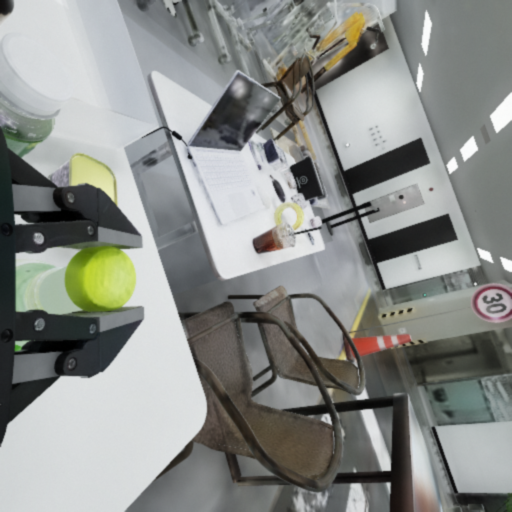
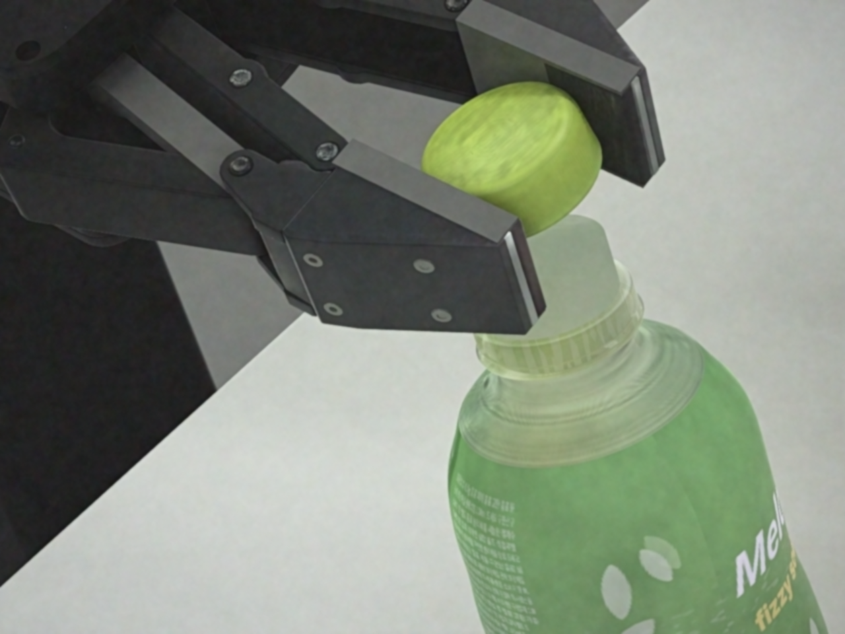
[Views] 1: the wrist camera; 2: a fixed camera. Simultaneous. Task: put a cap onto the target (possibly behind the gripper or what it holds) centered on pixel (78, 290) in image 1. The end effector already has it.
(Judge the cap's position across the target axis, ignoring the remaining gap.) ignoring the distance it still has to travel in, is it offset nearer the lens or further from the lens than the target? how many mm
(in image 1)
further from the lens, 0.7 mm
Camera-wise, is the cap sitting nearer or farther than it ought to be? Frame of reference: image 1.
farther
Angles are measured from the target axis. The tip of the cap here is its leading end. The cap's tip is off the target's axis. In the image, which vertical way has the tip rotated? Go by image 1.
Up
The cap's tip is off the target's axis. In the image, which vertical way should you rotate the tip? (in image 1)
Down
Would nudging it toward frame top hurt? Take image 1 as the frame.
Yes
